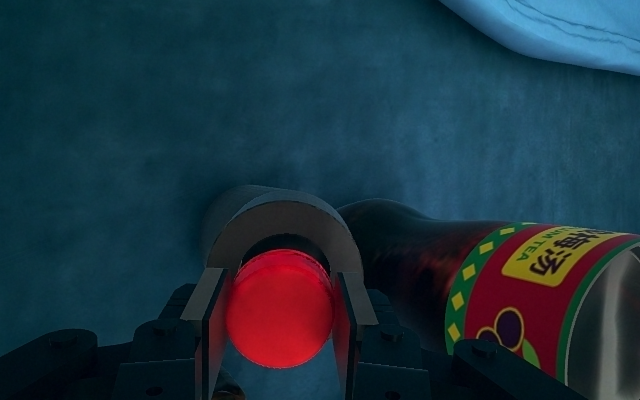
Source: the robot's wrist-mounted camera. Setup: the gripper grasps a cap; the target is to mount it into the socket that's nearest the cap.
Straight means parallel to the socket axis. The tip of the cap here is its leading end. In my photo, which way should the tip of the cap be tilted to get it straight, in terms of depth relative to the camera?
Away from the camera

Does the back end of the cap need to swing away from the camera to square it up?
No

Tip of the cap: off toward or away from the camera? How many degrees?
Toward, 2.1°
